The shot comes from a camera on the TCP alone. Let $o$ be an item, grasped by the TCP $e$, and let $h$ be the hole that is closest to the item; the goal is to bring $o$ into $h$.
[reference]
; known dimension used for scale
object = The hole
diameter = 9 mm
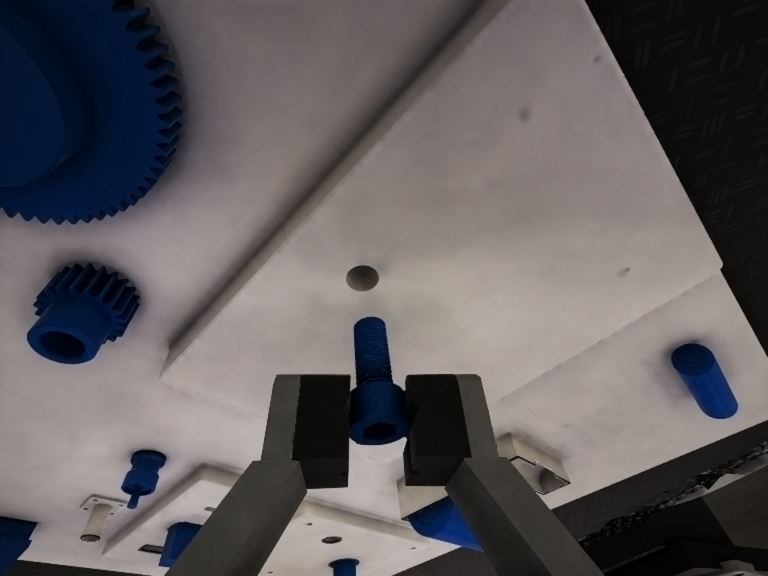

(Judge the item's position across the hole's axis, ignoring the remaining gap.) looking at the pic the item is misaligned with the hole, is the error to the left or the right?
to the right

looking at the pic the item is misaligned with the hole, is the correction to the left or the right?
to the left

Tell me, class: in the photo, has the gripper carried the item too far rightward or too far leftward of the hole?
It has carried it too far rightward.

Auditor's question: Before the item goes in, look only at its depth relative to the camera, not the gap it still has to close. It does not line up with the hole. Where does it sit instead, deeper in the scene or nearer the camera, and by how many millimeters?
Deeper in the scene, 3.2 mm

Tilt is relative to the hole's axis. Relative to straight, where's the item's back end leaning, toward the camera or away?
It's leaning away from the camera.

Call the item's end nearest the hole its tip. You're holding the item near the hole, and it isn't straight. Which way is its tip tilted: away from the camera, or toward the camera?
toward

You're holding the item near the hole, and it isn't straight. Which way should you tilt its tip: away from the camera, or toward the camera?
away
